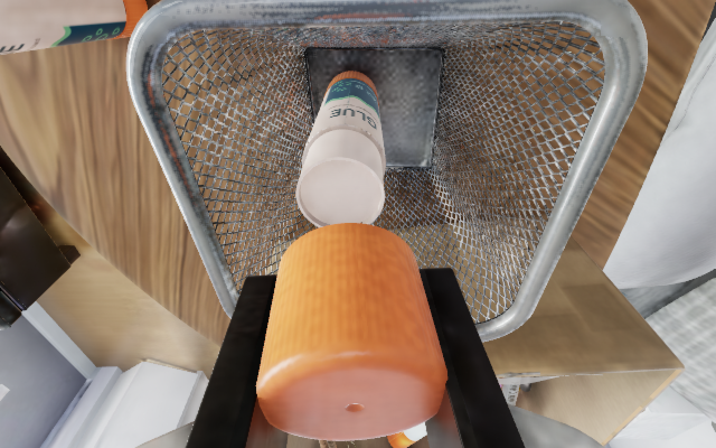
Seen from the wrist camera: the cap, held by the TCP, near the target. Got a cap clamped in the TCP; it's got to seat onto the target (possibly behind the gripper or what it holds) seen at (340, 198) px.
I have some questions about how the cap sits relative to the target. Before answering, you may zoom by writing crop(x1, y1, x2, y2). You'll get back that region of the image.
crop(140, 28, 560, 448)
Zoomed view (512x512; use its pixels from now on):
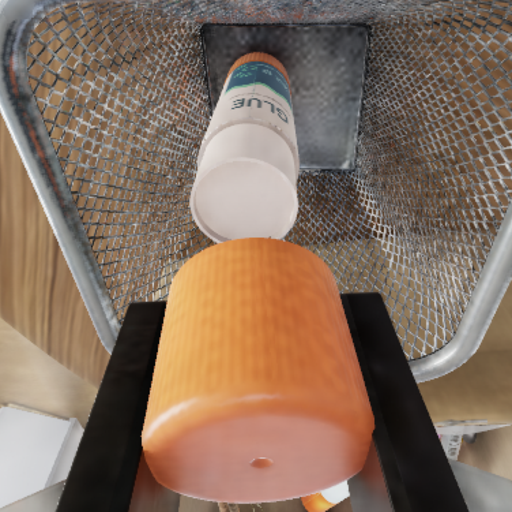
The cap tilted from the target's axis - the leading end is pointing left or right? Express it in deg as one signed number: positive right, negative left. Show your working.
Leading end at (254, 302)
20 mm back along its center line: (259, 424)
If it were straight, that would be at (248, 423)
The difference has a component of 11.5 px right
At about 8.14 px/mm, that's 11.5 / 8.14 = 1.4 mm
Its tail end leans asin(1.4 / 20) = 4° that way, so its leading end points left
Answer: -4
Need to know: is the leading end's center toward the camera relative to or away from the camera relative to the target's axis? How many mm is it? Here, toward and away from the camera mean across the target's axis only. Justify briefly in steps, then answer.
Leading end at (254, 302), target at (243, 207)
Gap along the axis ≈ 26.6 mm
Pushed straight on, it lands at (258, 215)
Its miss has a component of 6.0 px away from the camera
Scale that way ≈ 3.79 px/mm
Offset = 6.0 / 3.79 = 1.6 mm
Answer: Away, 1.6 mm
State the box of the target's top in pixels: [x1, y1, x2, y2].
[190, 157, 297, 249]
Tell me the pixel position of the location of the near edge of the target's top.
(247, 157)
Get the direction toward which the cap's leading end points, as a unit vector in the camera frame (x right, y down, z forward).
[-0.06, -0.61, 0.79]
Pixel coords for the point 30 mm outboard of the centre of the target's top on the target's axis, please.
(232, 310)
